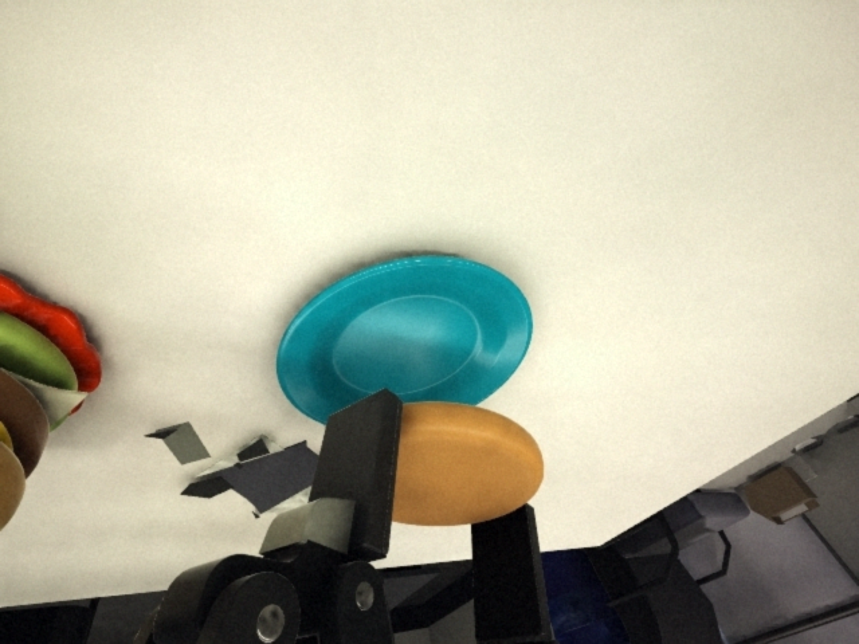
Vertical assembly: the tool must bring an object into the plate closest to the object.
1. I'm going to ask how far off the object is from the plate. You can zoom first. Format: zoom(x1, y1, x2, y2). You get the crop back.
zoom(160, 200, 590, 630)
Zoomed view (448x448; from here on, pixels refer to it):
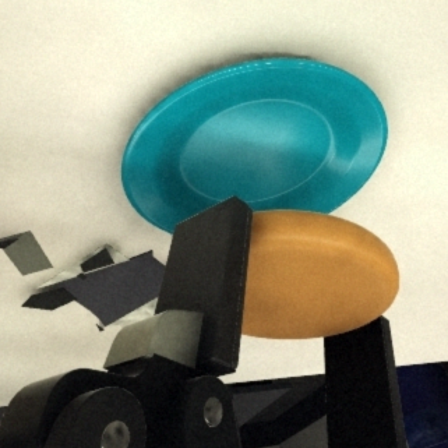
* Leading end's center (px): (286, 267)
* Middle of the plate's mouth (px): (261, 169)
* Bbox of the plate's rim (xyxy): [136, 74, 374, 236]
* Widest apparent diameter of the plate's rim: 245 px
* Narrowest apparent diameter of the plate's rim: 153 px
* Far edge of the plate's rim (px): (277, 229)
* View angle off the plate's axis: 51.8°
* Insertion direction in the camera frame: [-0.23, -0.70, 0.68]
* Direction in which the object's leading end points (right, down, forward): [0.02, -0.70, 0.72]
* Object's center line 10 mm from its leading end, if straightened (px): (294, 298)
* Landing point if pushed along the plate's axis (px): (258, 163)
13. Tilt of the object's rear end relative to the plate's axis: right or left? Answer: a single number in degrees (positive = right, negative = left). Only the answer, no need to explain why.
-14.1
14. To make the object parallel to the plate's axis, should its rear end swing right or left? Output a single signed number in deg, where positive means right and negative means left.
14.1
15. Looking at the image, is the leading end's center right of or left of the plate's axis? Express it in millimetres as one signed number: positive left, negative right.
0.6
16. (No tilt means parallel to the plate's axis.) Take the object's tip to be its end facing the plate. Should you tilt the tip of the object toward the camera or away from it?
toward
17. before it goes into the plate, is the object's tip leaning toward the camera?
no
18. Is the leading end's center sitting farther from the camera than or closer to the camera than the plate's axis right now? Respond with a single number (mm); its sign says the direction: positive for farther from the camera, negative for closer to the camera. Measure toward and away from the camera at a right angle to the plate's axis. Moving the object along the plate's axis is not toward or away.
-4.2
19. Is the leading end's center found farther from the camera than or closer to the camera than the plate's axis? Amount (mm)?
4.2 mm closer
